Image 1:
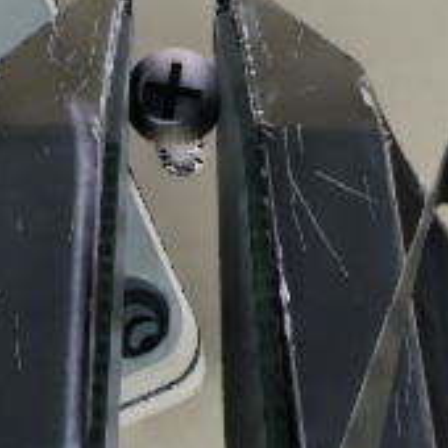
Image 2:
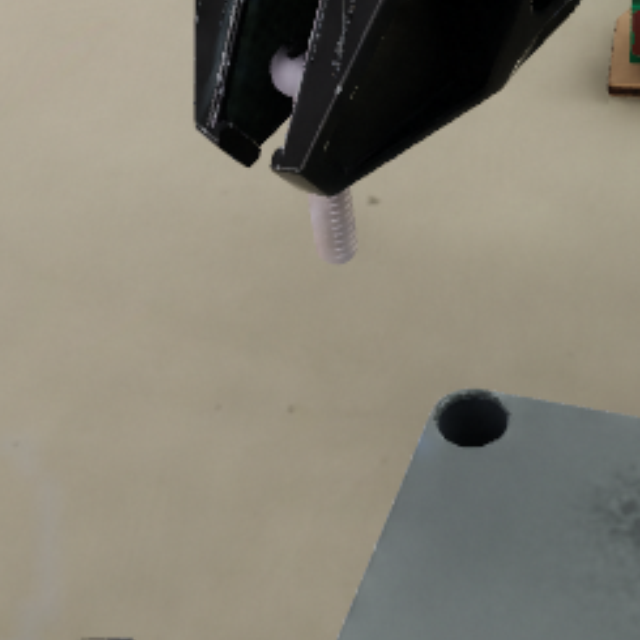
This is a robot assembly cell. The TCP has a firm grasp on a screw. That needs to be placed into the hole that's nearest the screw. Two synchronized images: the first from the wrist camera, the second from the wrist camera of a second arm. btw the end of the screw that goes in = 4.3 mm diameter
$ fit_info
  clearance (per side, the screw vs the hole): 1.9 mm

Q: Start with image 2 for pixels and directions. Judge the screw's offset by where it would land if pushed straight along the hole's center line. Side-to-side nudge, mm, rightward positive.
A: 12.4 mm

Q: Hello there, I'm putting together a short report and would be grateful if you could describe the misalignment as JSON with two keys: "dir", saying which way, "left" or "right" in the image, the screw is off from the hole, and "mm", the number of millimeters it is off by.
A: {"dir": "left", "mm": 12.4}

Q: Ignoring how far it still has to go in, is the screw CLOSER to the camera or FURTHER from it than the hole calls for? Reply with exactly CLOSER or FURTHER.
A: CLOSER

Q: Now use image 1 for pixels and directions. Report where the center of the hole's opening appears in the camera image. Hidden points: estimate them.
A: (129, 316)

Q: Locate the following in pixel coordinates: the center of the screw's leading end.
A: (183, 154)

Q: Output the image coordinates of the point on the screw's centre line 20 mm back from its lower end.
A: (174, 103)

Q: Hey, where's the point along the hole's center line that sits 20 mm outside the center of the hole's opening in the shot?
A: (112, 293)

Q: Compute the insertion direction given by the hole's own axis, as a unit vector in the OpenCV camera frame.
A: [0.06, 0.25, 0.97]

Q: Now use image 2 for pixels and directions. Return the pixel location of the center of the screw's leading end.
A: (338, 254)

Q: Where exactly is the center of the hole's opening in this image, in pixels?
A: (472, 419)

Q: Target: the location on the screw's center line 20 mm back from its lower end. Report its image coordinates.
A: (313, 84)

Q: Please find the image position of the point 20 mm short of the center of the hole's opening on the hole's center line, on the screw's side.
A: (463, 290)

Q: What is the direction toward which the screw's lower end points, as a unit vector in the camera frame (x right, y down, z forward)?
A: [0.04, 0.65, 0.76]

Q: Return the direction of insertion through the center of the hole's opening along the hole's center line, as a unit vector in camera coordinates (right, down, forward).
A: [0.04, 0.64, 0.77]

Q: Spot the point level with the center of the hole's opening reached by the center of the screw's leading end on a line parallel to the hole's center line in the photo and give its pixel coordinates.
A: (366, 447)

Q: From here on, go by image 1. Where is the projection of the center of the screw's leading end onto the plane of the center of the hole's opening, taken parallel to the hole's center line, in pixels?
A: (195, 211)
